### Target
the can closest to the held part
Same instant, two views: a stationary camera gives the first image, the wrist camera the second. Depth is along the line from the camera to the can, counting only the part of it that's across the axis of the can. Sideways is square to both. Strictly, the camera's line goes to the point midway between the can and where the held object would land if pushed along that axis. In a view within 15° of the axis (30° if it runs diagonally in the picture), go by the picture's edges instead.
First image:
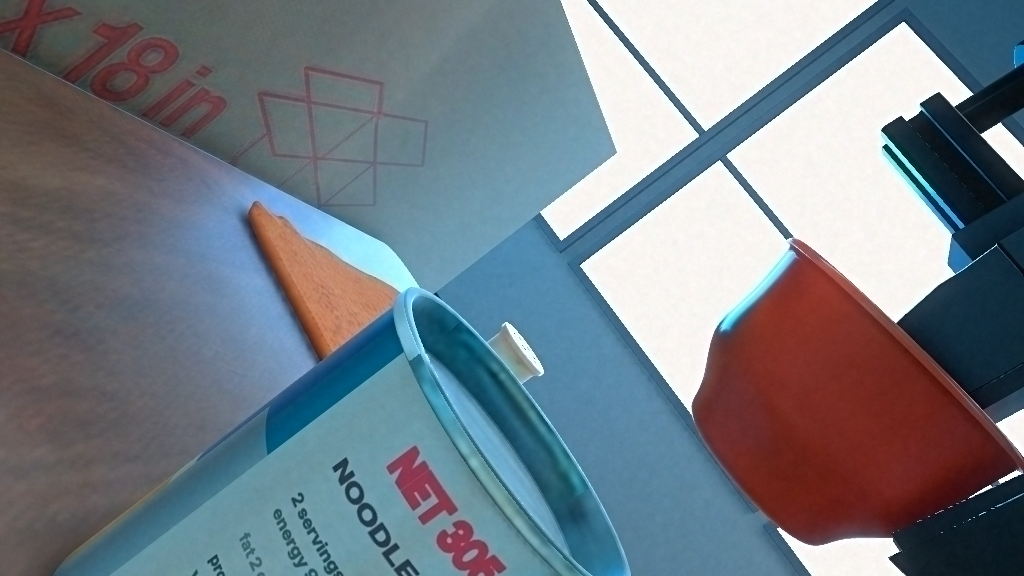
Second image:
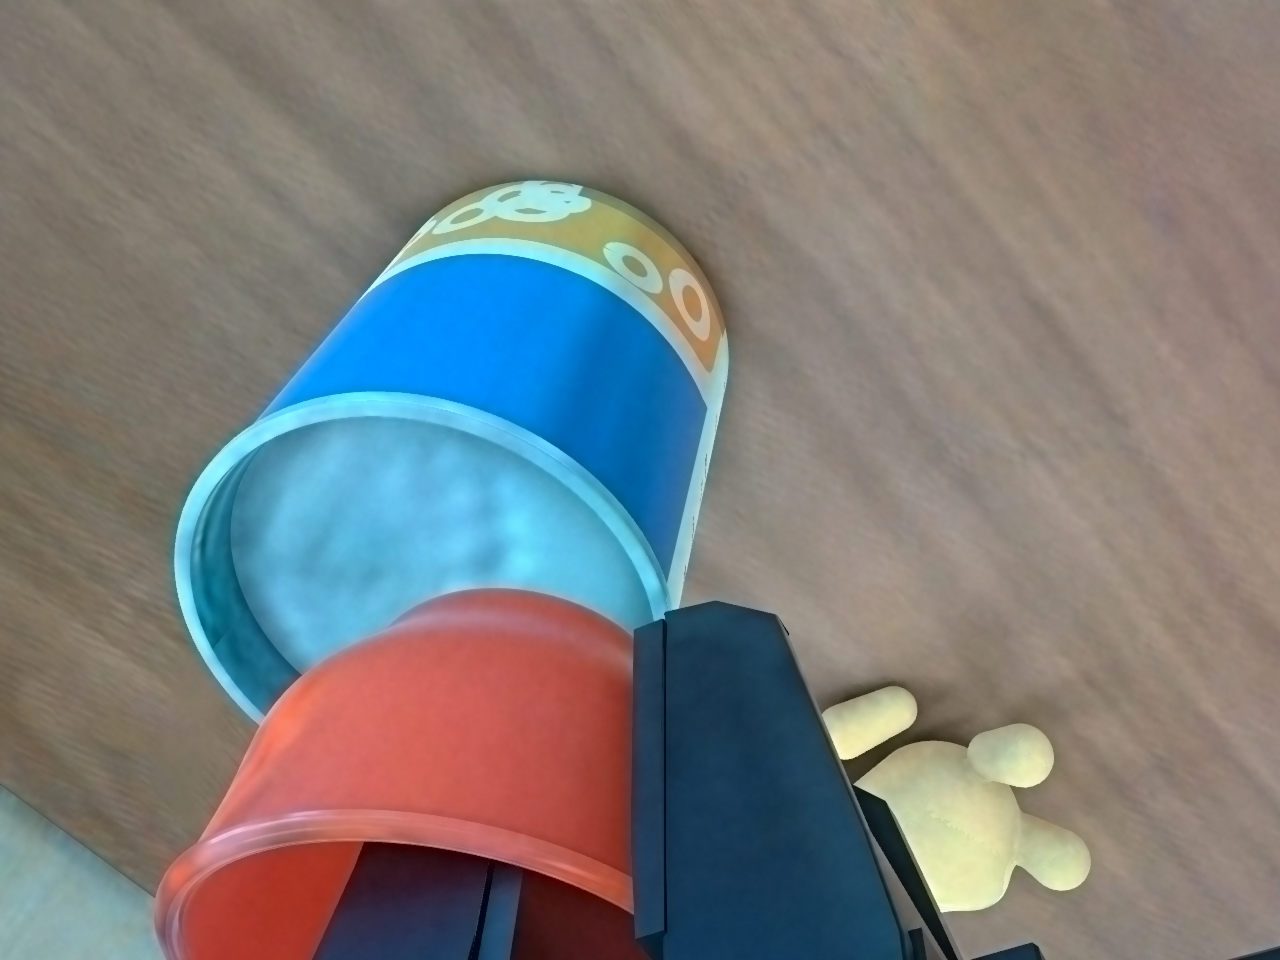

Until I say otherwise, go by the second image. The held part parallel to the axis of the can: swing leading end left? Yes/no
No
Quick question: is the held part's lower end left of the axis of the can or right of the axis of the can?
Right
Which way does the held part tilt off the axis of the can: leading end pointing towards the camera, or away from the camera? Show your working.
Leading end at (527, 678)
10 mm back along its center line: (505, 764)
If it were straight, that would be at (501, 752)
The difference has a component of 11.3 px away from the camera
At about 7.76 px/mm, that's 11.3 / 7.76 = 1.5 mm
Its back end leans asin(1.5 / 10) = 9° that way, so its leading end points towards the camera
Answer: Towards
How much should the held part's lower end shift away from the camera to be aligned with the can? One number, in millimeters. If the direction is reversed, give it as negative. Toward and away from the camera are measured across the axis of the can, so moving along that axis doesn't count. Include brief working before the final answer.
The second image: leading end at (527, 678), can at (419, 627)
The first image: leading end at (746, 477), can at (522, 432)
Let g be the gap along the axis, d the offset away from the second image's camera, and s the offset to the right in the second image
s ≈ 13.0 mm
In the second image it looks 0.1 mm out along the axis: 0.68 g + 0.73 d - 0.04 s = 0.1
In the first image it looks 25.2 mm out along the axis: 0.98 g - 0.06 d - 0.18 s = 25.2
Solving: g = 26.6 mm, d = -24.0 mm
Answer: 24.0
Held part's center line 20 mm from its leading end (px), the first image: (843, 395)
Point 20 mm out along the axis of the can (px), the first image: (614, 364)
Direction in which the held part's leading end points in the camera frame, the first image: [-0.70, 0.69, 0.21]
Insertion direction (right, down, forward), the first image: [-0.79, 0.60, 0.10]
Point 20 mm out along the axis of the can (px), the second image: (364, 740)
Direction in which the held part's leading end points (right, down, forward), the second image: [0.13, -0.66, 0.74]
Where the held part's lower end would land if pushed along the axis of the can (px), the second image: (580, 526)
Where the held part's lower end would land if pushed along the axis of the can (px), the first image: (614, 570)
